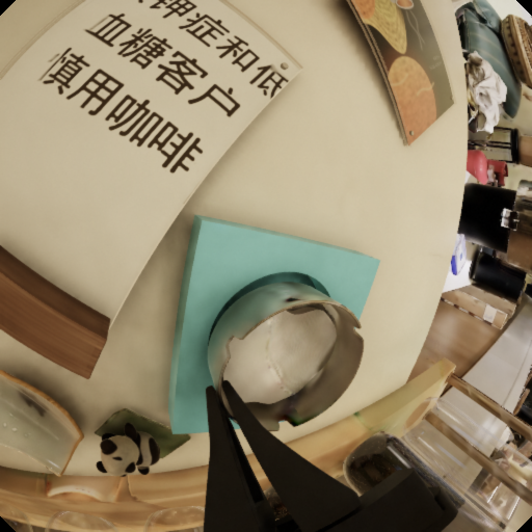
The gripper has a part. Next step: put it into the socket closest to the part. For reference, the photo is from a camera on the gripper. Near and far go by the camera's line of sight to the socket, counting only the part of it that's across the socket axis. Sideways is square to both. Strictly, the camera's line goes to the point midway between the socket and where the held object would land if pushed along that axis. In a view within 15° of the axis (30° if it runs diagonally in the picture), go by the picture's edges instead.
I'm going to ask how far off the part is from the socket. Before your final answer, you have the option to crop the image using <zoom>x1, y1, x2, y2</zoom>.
<zoom>100, 250, 340, 490</zoom>
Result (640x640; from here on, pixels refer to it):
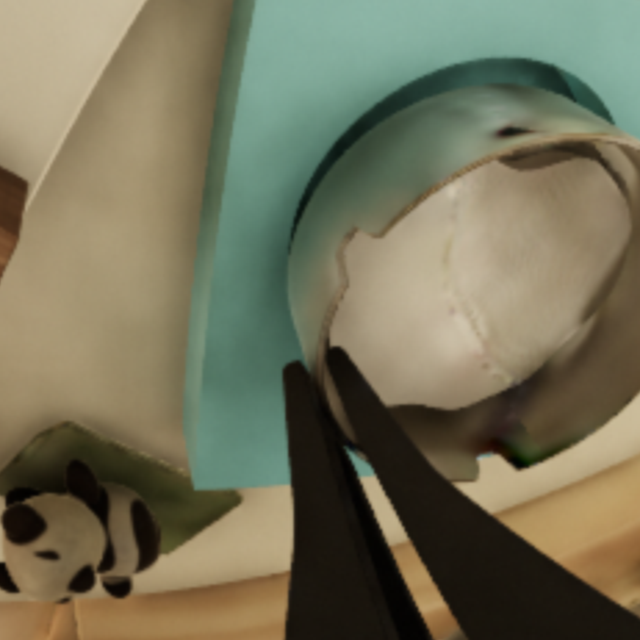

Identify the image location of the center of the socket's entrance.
(473, 233)

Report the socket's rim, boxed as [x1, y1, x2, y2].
[290, 58, 622, 368]

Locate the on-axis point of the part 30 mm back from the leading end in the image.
(534, 335)

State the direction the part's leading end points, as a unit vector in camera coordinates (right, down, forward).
[-0.36, -0.23, 0.90]

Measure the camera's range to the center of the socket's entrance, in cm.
15.3 cm

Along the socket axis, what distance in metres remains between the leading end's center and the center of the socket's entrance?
0.005 m

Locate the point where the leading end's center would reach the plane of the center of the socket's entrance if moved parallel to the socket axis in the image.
(461, 245)

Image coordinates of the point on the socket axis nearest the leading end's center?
(483, 245)

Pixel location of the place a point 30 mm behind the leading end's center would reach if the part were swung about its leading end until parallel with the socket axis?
(539, 343)

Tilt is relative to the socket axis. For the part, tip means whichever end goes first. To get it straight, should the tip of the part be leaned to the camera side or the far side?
Lean it 5.5° to the camera side.
